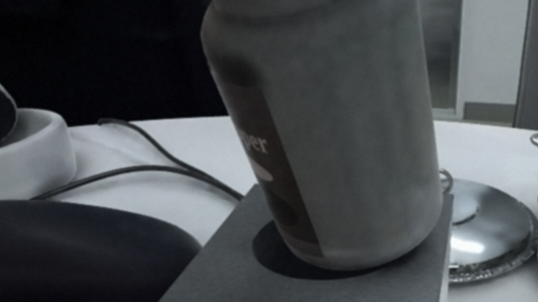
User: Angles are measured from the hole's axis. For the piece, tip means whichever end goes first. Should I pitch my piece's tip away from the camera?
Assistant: No.

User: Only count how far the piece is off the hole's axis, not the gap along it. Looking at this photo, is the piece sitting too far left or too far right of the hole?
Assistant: It's sitting too far right.

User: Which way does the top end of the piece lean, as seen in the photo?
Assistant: Left
